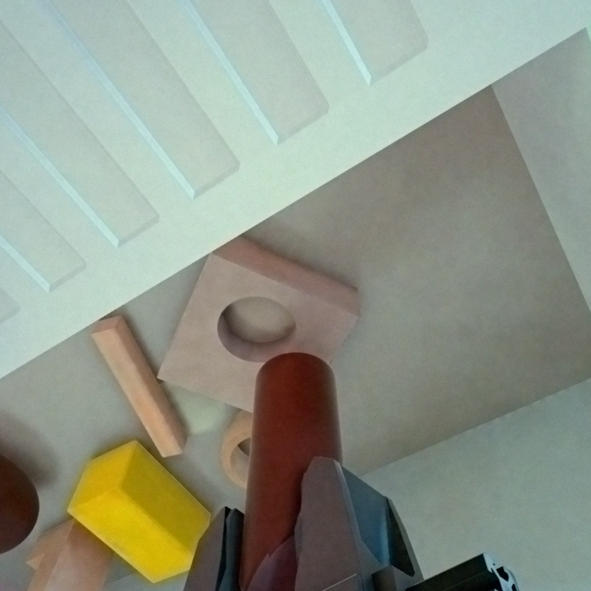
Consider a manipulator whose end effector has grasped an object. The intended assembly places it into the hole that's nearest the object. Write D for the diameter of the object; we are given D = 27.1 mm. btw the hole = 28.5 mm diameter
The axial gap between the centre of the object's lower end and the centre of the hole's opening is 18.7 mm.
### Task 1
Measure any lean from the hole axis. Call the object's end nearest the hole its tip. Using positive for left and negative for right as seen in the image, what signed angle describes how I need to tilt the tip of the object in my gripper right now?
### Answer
-2°
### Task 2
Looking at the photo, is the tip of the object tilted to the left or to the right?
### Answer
To the left.
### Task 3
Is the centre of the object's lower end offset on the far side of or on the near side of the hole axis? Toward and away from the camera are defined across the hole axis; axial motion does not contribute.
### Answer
far side
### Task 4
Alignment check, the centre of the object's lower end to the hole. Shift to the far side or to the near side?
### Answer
near side
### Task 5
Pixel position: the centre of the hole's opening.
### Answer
(256, 330)
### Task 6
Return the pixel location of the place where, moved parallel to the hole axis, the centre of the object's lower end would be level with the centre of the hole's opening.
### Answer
(297, 350)
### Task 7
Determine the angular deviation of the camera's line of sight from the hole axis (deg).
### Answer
34
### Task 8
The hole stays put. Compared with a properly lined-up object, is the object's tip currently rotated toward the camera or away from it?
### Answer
The tip is rotated 4° toward the camera.
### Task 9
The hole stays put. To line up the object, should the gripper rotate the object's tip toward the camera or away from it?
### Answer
Rotate the tip 4° away from the camera.
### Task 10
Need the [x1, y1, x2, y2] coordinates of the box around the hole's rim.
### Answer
[217, 296, 296, 362]
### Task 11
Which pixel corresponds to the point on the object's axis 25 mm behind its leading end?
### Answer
(296, 439)
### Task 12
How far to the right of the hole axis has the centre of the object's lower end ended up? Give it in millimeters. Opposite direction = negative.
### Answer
15
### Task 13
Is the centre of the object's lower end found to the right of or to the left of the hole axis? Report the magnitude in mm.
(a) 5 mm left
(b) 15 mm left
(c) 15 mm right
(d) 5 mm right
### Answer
c
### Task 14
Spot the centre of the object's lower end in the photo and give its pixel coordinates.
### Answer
(295, 382)
